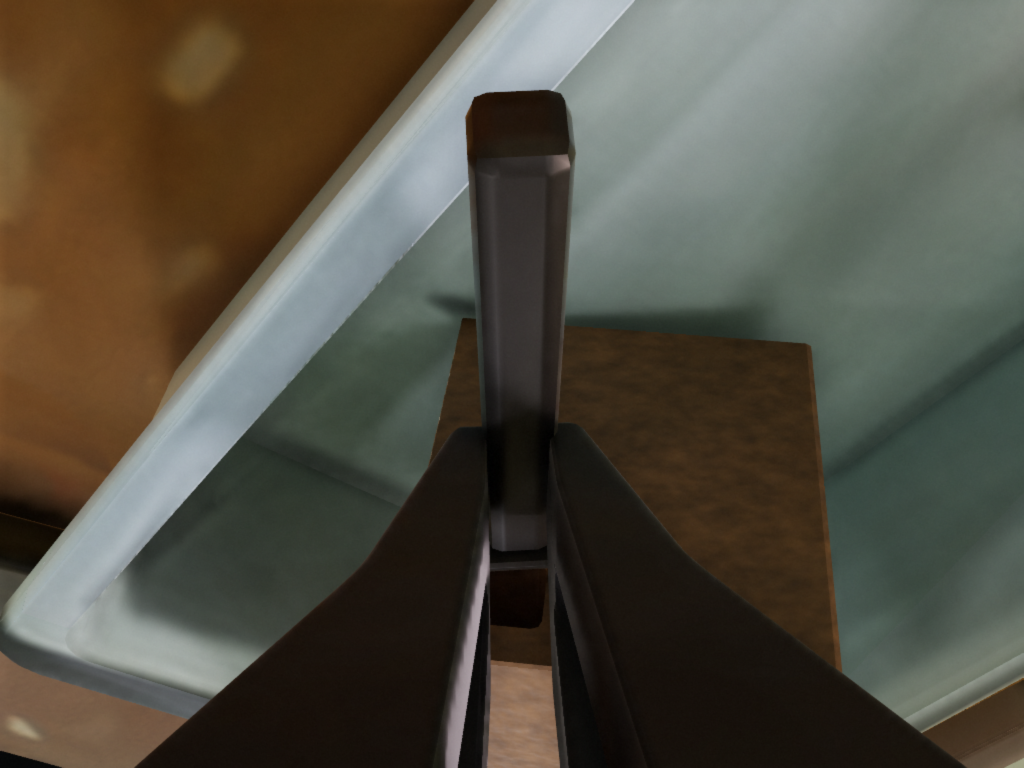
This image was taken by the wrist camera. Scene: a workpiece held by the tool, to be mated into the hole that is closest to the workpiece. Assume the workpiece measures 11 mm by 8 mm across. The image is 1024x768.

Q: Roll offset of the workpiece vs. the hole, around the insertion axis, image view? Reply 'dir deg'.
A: ccw 10

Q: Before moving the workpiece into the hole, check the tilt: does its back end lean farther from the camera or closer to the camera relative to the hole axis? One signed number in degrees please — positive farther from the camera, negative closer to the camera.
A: -16

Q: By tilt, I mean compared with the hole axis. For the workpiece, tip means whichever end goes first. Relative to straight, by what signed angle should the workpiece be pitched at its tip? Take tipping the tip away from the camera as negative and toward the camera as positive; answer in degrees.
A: +16°

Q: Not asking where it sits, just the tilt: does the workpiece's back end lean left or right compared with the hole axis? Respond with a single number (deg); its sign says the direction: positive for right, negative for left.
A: 0

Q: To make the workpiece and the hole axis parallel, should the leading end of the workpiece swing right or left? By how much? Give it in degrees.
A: 0°

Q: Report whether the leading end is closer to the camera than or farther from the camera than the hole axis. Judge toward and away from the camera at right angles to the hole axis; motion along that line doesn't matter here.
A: Farther

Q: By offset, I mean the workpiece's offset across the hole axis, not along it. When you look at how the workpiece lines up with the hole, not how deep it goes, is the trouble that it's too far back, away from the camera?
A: Yes

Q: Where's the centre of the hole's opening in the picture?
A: (491, 589)

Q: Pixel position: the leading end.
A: (505, 540)

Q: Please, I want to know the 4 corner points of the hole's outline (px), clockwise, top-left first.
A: (444, 552), (549, 562), (540, 629), (430, 619)

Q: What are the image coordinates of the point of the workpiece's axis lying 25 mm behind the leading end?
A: (503, 439)

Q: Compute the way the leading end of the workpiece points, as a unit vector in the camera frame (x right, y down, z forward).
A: [0.00, 0.50, 0.86]

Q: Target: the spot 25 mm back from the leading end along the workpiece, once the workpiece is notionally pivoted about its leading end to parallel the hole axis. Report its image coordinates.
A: (503, 383)

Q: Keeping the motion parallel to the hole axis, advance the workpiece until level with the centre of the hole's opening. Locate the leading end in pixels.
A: (505, 565)

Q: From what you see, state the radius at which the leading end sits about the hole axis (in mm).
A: 3.9
